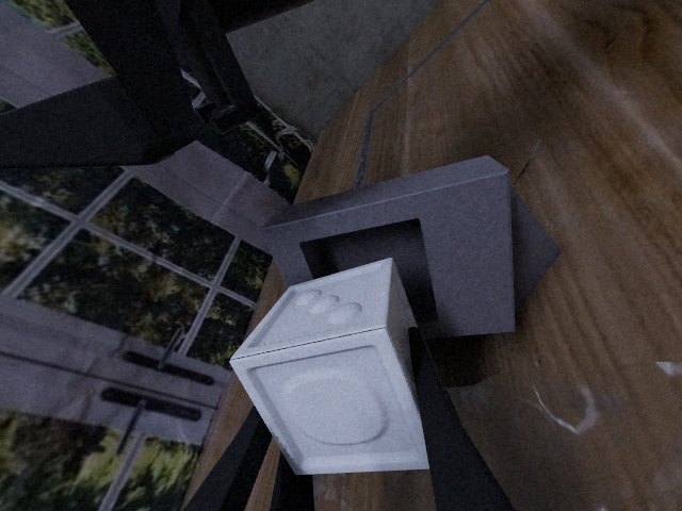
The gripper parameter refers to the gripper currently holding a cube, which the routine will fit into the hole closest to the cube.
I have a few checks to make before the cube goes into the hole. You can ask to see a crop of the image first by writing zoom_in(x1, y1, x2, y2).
zoom_in(210, 140, 530, 460)
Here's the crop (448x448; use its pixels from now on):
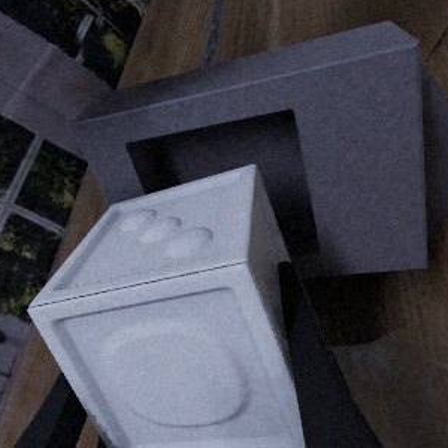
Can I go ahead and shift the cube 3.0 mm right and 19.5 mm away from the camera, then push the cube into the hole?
Not yet. That move goes the wrong way. Tilt the cube's back end 2.2° right and 8.9° away from the camera, pivoting on its leading end. Twist it 6.1° clockwise, as seen from its back end. Shift the cube 3.0 mm right and 19.5 mm towards the camera. Then slide it straight in.
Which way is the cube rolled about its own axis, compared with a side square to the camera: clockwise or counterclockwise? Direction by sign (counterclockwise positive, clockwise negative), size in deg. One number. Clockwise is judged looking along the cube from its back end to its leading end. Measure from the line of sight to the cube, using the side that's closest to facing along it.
33.0
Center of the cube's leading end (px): (207, 251)
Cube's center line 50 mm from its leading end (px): (175, 372)
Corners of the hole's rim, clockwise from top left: (124, 143), (293, 108), (320, 252), (174, 266)
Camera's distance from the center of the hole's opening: 13.2 cm
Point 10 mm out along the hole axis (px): (222, 217)
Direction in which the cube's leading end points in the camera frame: [0.20, -0.35, 0.92]
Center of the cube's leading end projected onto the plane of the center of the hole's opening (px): (209, 241)
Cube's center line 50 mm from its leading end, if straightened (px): (179, 395)
